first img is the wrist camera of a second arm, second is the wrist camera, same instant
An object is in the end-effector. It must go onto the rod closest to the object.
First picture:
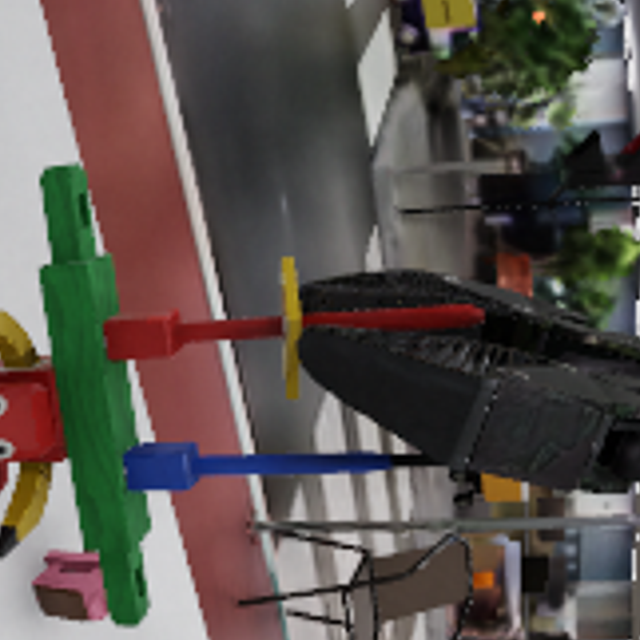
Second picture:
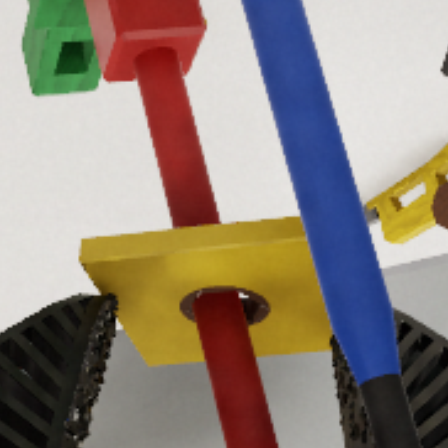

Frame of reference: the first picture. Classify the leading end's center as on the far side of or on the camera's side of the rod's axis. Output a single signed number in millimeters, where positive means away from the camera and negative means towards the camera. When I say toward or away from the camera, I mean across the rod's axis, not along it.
-1.6

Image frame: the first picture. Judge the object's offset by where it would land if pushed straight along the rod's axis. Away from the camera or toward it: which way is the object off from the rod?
toward

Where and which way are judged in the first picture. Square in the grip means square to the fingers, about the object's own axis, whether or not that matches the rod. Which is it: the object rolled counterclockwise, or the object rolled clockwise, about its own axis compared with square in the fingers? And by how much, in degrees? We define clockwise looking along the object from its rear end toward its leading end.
Counterclockwise, 19.0°

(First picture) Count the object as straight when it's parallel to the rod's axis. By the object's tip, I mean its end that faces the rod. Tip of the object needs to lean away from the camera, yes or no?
Yes

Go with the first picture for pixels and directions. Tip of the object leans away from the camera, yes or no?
No

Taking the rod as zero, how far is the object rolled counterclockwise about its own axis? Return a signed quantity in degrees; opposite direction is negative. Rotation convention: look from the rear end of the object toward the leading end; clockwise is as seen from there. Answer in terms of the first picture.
26.7

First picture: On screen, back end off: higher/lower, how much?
Lower, 1.9°

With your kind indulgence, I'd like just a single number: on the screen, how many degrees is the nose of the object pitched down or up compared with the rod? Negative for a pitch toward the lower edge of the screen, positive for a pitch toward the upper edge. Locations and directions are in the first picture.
+1.9°

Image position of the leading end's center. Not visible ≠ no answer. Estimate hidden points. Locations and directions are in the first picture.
(283, 328)

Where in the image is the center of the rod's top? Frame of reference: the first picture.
(176, 333)

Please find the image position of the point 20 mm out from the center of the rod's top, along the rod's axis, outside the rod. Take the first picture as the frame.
(243, 329)

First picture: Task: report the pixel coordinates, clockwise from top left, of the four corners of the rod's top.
(166, 317), (180, 308), (185, 349), (172, 359)

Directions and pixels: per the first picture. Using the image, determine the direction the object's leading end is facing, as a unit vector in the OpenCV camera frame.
[-1.00, 0.03, 0.04]

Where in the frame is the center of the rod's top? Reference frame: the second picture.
(155, 59)

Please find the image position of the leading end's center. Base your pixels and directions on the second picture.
(225, 283)

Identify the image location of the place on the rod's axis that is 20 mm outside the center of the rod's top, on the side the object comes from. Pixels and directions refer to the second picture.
(190, 197)

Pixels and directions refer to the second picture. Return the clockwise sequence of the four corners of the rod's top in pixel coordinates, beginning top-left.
(117, 37), (211, 29), (190, 79), (102, 87)

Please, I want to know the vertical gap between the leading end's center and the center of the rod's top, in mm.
32.0 mm

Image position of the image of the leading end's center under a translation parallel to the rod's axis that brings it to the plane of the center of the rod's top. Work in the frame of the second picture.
(168, 57)

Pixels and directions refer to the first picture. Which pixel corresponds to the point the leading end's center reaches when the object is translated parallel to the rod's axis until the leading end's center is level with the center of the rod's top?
(174, 335)

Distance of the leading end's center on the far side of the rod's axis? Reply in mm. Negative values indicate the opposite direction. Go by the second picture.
0.5

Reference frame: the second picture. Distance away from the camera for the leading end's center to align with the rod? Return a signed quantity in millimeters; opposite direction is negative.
-0.5
